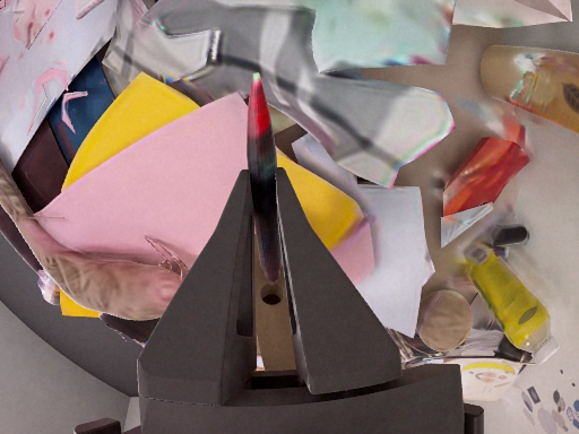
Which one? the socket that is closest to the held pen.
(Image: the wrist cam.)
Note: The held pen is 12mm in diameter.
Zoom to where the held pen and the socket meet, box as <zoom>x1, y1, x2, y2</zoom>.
<zoom>200, 210, 320, 330</zoom>
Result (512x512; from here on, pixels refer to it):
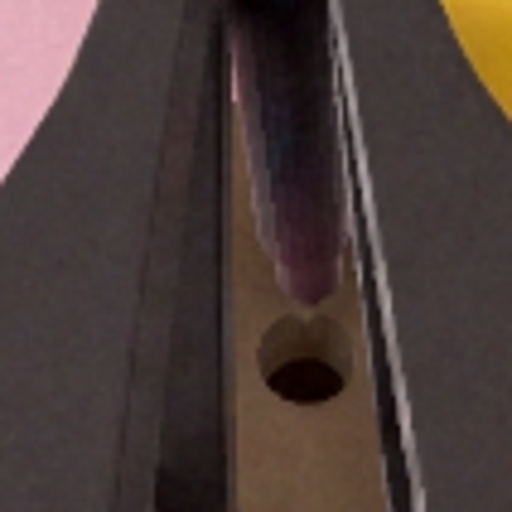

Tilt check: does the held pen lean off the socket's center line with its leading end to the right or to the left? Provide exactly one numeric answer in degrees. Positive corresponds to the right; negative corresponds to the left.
+4.0

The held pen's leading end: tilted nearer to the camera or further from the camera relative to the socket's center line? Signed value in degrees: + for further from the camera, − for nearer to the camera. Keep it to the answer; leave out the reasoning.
-13.1

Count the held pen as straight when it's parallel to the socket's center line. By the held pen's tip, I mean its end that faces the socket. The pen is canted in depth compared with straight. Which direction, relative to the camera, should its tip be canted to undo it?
Away from the camera

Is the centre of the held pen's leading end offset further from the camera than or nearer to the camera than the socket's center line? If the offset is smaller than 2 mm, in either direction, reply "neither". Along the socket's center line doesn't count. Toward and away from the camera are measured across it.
Further

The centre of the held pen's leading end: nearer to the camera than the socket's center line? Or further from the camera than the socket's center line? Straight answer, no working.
Further
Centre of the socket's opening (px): (306, 357)
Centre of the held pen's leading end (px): (312, 302)
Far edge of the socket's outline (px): (307, 310)
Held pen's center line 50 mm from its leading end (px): (287, 55)
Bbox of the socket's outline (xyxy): [256, 310, 355, 405]
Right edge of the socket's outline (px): (355, 358)
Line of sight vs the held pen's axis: 31.5 deg
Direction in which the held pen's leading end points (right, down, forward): [0.01, 0.71, 0.70]
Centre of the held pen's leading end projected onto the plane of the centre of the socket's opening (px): (312, 303)
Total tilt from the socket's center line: 13.6 deg
